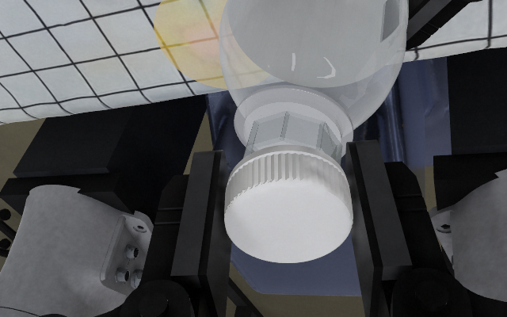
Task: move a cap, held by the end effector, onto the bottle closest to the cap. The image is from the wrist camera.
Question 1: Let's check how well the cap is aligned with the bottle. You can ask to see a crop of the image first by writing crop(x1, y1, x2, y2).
crop(190, 110, 360, 280)
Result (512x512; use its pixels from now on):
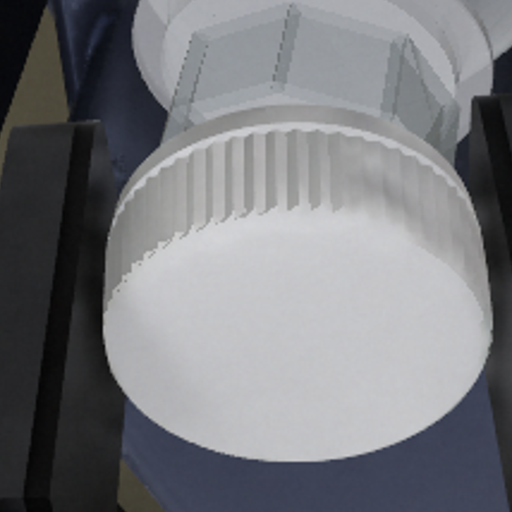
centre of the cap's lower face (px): (292, 237)
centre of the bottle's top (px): (298, 180)
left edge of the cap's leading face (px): (111, 222)
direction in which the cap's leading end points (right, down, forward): [0.02, -0.68, 0.73]
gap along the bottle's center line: 0.0038 m
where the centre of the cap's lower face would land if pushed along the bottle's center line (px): (299, 200)
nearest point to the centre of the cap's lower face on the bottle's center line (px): (291, 217)
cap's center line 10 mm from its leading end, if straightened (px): (271, 343)
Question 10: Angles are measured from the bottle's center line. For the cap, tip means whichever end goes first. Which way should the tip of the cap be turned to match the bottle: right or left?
Right
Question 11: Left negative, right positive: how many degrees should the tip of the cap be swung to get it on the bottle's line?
9°
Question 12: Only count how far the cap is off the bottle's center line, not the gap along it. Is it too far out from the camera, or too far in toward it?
Too far out from the camera, 2.7 mm.
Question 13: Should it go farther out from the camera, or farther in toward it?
Farther in toward the camera, 2.7 mm.
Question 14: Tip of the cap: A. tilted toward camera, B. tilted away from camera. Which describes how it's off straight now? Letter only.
B
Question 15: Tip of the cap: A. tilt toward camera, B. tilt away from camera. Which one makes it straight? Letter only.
A
